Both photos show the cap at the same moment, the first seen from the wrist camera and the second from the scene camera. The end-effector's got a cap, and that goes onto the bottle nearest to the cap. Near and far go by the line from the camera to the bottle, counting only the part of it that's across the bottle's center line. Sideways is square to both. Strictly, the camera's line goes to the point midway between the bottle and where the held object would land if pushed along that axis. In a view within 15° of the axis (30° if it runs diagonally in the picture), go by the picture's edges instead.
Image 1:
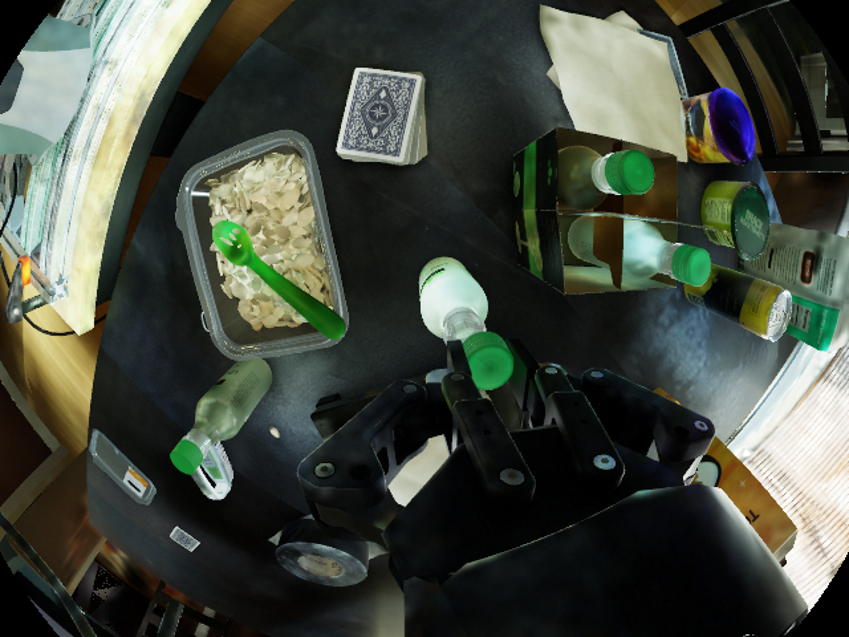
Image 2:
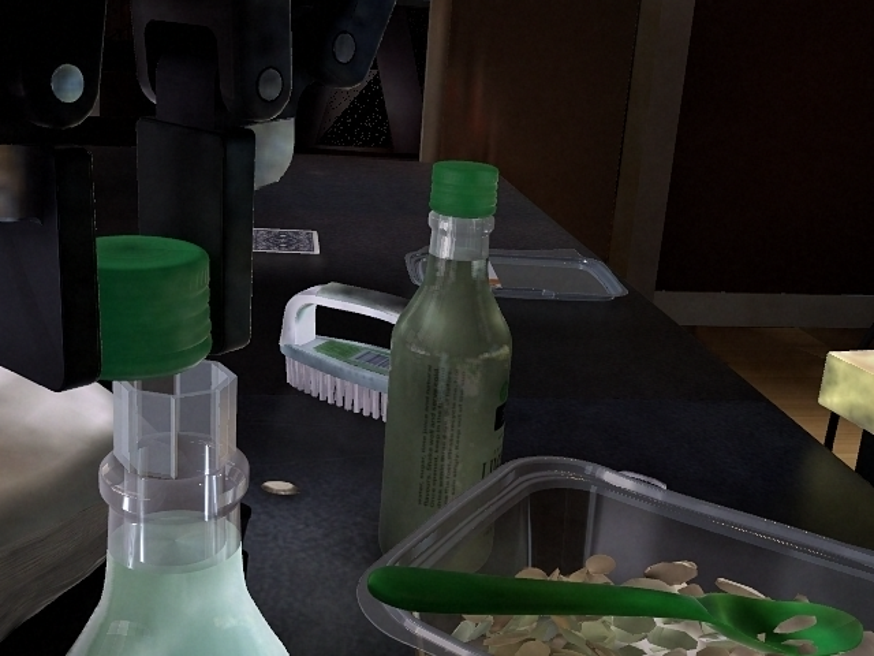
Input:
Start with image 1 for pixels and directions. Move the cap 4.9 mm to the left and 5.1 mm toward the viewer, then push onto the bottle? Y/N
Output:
Yes. It's already straight, so go ahead.
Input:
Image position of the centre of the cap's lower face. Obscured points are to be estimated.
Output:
[482, 352]
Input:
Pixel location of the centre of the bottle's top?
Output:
[469, 345]
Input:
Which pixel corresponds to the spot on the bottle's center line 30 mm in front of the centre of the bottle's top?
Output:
[479, 371]
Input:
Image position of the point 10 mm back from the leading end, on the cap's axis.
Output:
[486, 361]
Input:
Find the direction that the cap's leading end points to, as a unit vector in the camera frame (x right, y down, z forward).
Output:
[-0.04, -0.33, 0.94]
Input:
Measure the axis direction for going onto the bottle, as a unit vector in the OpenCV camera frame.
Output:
[-0.03, -0.32, 0.95]
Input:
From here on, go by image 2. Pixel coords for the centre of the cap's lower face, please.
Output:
[132, 357]
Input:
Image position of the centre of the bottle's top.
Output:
[175, 376]
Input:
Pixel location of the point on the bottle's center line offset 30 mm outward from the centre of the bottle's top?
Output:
[175, 200]
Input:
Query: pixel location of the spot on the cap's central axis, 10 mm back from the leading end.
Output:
[130, 298]
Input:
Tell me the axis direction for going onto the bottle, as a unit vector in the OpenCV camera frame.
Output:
[-0.07, 0.95, 0.30]
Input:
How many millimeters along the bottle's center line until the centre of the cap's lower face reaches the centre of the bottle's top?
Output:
4.1 mm
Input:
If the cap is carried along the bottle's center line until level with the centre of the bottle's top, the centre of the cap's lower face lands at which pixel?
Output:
[132, 380]
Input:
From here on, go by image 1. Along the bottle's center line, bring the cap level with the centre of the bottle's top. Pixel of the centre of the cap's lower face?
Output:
[481, 349]
